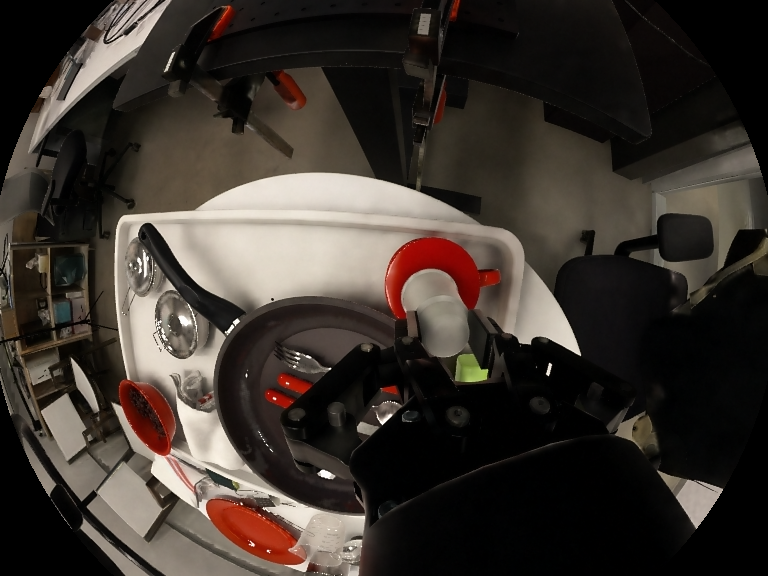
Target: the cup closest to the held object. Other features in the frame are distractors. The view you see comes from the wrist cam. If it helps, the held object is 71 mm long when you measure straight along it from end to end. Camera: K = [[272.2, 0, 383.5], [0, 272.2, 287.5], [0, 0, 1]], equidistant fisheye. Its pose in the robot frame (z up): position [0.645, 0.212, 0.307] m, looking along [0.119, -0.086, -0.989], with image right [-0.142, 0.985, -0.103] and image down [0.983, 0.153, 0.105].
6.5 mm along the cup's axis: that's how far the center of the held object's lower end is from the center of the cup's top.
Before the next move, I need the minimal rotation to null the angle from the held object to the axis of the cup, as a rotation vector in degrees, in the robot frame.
[7, -11, 0]

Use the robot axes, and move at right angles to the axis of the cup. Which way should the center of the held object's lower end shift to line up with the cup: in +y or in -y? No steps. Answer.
+y

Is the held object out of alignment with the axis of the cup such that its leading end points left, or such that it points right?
Left

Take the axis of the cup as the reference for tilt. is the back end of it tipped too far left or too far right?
right

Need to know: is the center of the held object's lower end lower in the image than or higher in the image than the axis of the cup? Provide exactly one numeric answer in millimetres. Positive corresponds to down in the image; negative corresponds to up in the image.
8

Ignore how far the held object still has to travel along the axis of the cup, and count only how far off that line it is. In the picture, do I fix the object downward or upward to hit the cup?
Fix it upward in the picture.

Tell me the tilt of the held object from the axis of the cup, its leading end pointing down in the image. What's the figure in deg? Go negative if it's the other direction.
-12

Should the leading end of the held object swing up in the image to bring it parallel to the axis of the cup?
No

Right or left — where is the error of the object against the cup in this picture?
Left

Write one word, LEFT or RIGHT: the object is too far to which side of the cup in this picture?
LEFT

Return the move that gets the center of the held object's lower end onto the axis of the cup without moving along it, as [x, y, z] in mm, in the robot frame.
[-8.0, 2.0, 0.0]

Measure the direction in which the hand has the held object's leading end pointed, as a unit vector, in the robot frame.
[-0.20, -0.12, -0.97]

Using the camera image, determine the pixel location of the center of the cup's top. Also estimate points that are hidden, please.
(433, 286)

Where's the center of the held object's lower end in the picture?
(429, 296)

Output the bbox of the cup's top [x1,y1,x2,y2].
[384, 237, 480, 333]

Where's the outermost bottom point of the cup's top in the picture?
(431, 333)

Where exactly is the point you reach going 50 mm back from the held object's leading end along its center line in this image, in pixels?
(440, 323)

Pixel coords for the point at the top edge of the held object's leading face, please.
(431, 268)

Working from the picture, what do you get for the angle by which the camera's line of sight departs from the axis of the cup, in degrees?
7°

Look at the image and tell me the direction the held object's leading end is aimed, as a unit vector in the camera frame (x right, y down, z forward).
[0.01, -0.31, 0.95]

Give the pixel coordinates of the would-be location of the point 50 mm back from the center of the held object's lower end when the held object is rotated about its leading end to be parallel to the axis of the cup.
(434, 307)

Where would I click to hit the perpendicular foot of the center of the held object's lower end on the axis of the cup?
(433, 287)

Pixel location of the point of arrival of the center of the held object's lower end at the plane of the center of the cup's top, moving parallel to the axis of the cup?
(429, 295)

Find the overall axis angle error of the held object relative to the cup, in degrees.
13°
